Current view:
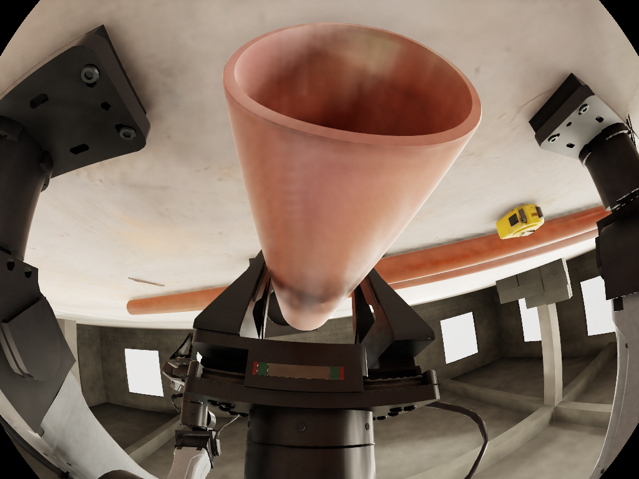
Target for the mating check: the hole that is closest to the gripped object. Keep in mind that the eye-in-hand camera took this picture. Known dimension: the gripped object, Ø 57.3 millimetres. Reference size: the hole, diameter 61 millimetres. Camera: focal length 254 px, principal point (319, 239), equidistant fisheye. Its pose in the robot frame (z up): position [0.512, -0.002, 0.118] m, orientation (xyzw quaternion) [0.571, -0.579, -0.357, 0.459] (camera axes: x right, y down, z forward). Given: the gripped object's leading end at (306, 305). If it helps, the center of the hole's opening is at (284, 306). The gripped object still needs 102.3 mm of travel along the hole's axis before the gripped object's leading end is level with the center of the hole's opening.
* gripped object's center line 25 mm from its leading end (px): (306, 301)
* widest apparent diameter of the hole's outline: 40 px
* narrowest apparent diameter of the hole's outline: 39 px
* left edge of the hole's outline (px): (264, 305)
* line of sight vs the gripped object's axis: 11°
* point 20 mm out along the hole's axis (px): (283, 304)
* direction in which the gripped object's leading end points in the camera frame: [-0.09, 0.43, 0.90]
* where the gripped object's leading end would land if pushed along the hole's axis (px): (304, 310)

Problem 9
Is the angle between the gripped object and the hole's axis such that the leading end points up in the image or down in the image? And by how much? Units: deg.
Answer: 6° down

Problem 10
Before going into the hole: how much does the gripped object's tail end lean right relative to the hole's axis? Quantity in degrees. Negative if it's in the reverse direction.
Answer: 1

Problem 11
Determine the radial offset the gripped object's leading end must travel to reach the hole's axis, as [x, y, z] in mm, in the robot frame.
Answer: [0.0, 30.3, -10.8]

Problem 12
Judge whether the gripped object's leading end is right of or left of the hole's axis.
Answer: right

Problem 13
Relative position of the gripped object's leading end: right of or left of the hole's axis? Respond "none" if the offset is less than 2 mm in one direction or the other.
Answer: right

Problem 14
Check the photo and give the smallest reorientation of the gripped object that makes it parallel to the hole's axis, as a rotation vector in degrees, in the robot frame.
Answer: [0, -6, 2]

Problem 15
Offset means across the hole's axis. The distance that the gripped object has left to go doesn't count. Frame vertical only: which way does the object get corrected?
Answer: Toward the top

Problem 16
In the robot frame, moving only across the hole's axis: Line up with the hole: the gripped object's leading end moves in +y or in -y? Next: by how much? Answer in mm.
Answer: 30.3 mm +y

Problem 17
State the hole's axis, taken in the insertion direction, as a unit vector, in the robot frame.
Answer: [-1.00, 0.00, 0.00]
